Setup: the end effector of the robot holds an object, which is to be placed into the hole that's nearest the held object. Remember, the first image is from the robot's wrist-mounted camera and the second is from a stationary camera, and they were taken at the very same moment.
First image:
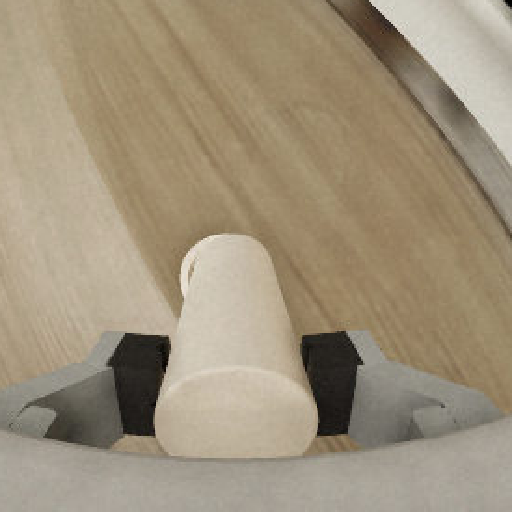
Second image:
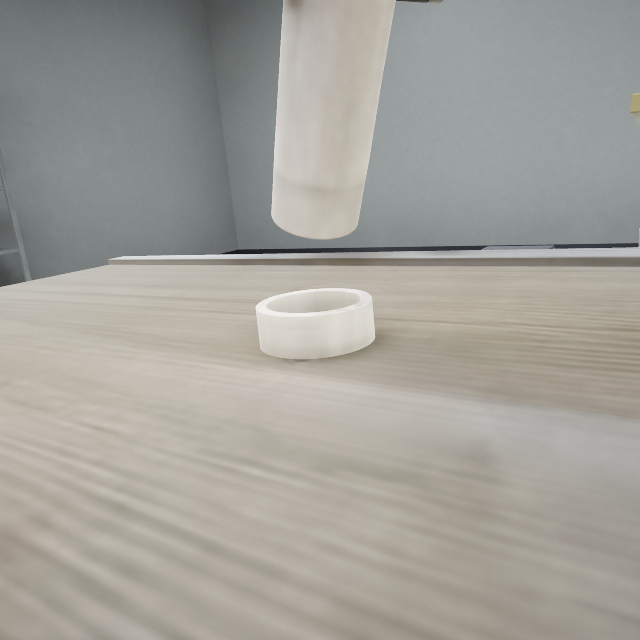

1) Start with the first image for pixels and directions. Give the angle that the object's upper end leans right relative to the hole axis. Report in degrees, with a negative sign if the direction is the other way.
0
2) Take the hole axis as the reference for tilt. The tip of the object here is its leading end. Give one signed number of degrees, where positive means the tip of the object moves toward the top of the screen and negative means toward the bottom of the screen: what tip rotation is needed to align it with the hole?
-25
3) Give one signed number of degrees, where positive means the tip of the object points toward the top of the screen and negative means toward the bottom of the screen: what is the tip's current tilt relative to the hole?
25
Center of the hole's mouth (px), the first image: (224, 278)
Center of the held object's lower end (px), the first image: (233, 270)
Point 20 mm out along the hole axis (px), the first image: (223, 274)
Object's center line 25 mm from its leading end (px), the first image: (233, 297)
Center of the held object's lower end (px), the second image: (314, 218)
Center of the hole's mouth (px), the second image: (313, 301)
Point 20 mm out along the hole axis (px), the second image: (308, 243)
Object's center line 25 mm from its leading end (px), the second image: (322, 144)
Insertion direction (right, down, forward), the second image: [0.09, 0.96, 0.25]
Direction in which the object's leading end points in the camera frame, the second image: [-0.11, 0.79, 0.60]
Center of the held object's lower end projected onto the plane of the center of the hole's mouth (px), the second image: (322, 299)
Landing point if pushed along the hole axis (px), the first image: (233, 276)
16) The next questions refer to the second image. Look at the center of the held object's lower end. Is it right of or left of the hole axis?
Right
